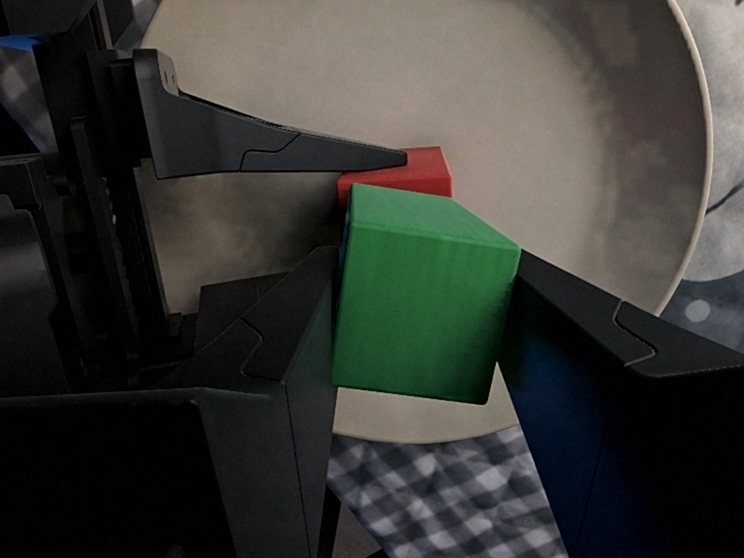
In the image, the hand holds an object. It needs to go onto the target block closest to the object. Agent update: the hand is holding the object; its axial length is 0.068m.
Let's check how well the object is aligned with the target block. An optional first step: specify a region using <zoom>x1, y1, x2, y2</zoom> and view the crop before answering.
<zoom>270, 130, 610, 470</zoom>
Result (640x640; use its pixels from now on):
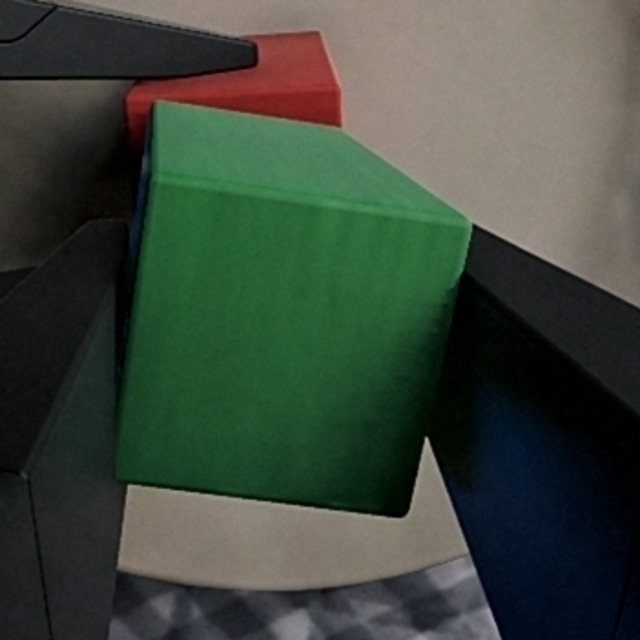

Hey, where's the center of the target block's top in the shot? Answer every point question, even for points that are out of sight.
x=236, y=197

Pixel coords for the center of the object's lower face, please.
x=231, y=208

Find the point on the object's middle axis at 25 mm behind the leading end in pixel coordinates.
x=245, y=245

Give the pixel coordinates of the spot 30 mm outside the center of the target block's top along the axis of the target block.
x=227, y=266

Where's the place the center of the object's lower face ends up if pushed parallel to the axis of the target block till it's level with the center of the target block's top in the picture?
x=232, y=201

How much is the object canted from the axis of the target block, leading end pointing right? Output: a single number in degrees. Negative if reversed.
-5.4

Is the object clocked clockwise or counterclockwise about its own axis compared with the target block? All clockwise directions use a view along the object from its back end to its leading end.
Clockwise

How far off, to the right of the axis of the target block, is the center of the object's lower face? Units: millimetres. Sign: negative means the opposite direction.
-0.5

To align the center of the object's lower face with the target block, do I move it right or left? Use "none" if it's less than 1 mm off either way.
none

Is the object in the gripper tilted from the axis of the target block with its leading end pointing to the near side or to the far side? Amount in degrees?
Far side, 7.0 deg

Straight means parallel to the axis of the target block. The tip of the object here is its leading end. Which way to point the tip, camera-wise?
Toward the camera.

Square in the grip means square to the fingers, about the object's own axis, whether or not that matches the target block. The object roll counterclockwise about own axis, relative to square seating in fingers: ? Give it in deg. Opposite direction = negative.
-11.2

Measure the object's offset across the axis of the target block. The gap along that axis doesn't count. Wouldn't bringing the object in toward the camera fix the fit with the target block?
Yes
